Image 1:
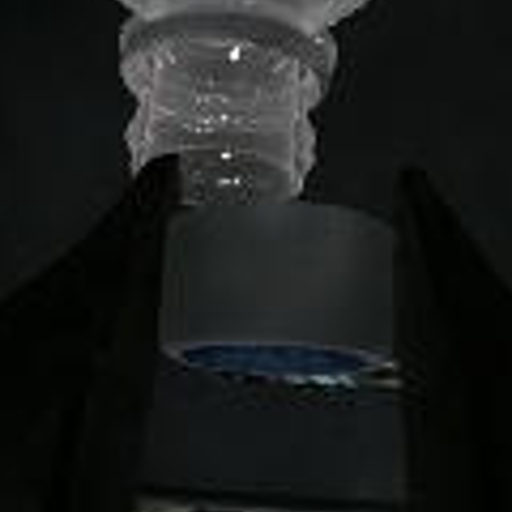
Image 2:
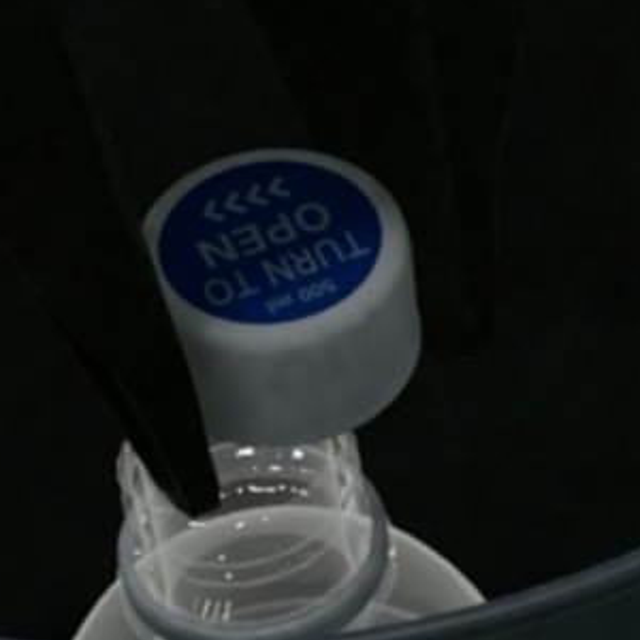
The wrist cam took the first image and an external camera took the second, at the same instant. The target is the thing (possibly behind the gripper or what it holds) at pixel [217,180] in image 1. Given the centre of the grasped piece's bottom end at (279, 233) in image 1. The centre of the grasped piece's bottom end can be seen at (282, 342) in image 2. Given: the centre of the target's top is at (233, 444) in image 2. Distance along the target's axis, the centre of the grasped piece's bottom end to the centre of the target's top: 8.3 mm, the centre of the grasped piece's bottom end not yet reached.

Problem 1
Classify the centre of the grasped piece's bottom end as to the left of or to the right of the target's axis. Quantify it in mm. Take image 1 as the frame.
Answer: 9.1 mm right

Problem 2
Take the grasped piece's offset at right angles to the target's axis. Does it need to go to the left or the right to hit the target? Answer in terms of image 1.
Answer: left

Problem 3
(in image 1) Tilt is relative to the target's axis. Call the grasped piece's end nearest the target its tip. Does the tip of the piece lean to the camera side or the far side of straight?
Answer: It leans to the camera side, by 3.9°.

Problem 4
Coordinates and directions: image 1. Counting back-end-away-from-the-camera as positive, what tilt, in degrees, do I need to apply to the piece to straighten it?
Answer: -3.9 degrees

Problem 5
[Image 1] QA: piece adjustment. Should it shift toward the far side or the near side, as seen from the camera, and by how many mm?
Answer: Far side, 3.3 mm

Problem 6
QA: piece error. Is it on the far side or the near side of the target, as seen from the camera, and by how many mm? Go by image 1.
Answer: Near side, 3.3 mm

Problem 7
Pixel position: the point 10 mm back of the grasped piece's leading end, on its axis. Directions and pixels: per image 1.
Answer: (276, 308)

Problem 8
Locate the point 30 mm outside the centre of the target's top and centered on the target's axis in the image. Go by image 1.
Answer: (200, 402)

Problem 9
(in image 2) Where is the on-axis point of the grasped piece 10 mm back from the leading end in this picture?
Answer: (274, 281)

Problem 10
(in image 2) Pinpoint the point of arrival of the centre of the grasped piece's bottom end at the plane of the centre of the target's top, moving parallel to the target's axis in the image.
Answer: (290, 394)

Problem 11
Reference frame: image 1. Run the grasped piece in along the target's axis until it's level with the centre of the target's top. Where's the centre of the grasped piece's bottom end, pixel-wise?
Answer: (282, 175)

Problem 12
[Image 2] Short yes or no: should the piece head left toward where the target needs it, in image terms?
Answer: Yes
